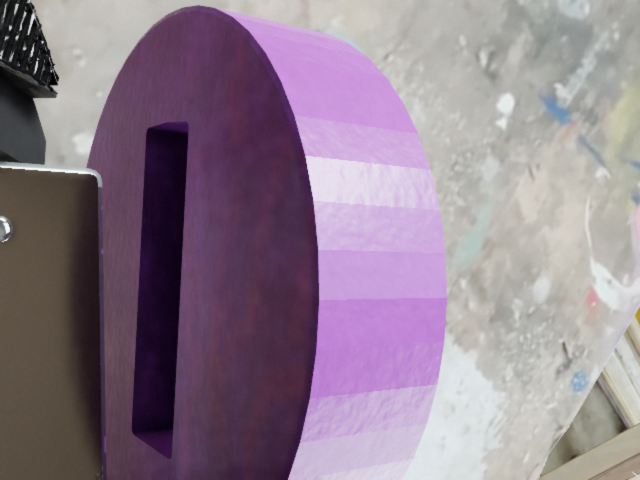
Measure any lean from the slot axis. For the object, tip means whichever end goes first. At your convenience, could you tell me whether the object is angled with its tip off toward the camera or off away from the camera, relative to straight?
Away
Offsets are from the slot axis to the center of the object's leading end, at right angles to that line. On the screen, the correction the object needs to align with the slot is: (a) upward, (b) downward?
(a) upward
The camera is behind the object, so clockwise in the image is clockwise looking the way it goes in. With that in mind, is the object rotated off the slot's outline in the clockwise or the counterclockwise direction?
It's rotated off in the counterclockwise direction.
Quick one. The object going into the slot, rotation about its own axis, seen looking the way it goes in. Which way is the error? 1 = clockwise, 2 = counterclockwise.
2
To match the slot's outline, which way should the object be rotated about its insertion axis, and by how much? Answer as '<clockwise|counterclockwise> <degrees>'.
clockwise 7.8
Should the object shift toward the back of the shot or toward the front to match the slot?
Toward the front
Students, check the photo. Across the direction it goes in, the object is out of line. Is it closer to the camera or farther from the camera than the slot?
Farther
